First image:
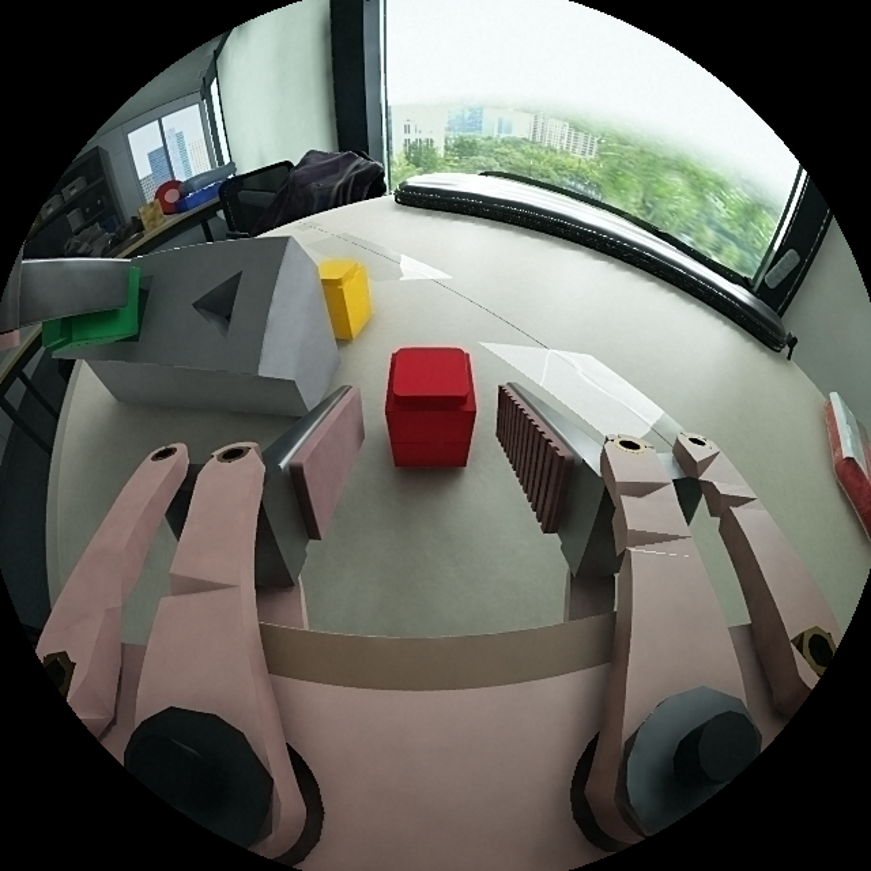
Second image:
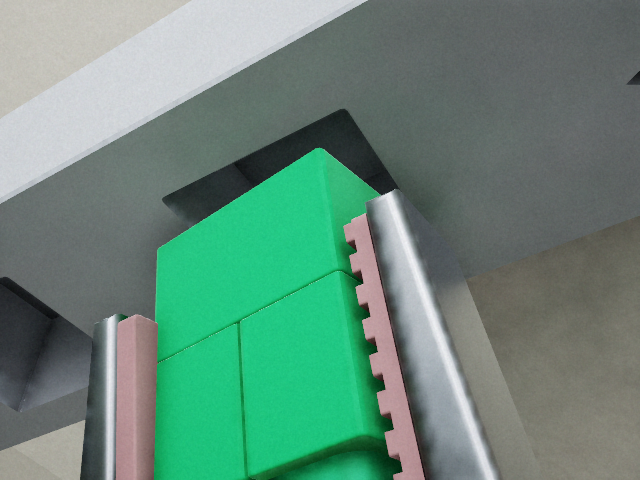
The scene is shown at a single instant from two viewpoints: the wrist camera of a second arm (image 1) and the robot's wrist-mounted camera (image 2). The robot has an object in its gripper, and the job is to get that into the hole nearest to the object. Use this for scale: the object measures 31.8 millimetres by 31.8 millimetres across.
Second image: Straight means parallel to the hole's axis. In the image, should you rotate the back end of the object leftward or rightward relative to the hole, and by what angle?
Leftward, 6°

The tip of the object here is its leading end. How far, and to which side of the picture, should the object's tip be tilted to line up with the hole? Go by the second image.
6° to the right

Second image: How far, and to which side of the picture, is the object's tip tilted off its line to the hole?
6° to the left

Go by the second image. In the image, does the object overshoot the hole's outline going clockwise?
No.

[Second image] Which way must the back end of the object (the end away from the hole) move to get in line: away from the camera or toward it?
Toward it

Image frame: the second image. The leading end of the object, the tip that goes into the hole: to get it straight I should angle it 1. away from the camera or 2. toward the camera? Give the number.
1

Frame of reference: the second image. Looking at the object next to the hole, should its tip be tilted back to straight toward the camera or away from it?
Its tip should be tilted back away from the camera.
